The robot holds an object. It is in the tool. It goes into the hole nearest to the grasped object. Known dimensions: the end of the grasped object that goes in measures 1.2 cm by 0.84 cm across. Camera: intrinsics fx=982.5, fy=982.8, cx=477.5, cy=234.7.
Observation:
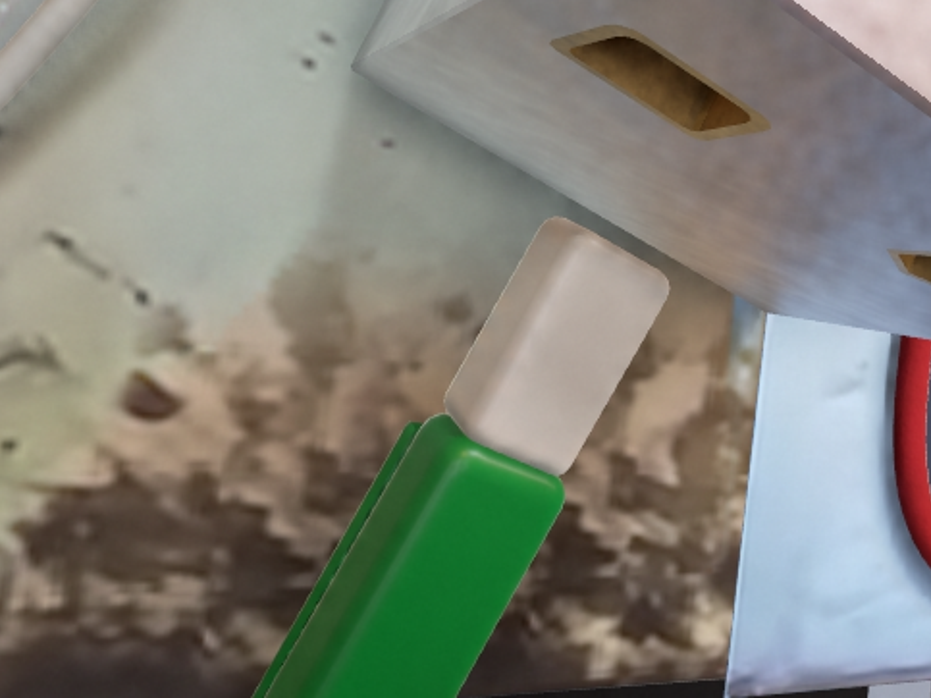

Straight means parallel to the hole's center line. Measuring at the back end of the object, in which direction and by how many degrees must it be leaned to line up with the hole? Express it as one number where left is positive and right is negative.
-5°
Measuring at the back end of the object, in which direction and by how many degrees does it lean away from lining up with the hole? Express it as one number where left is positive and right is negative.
+5°
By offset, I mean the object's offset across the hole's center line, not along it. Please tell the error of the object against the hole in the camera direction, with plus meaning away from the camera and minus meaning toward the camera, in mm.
+2 mm
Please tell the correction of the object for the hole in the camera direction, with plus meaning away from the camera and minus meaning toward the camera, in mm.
-2 mm
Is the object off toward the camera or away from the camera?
away from the camera
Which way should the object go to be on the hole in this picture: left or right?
left
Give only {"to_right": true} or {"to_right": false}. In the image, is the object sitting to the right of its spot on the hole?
{"to_right": true}
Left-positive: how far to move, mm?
2 mm
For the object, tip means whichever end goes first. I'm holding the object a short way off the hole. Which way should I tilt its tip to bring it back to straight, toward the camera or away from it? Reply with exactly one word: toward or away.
away
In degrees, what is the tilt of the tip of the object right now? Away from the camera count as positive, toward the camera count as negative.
-10°
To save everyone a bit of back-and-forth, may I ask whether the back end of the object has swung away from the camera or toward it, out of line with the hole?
Away
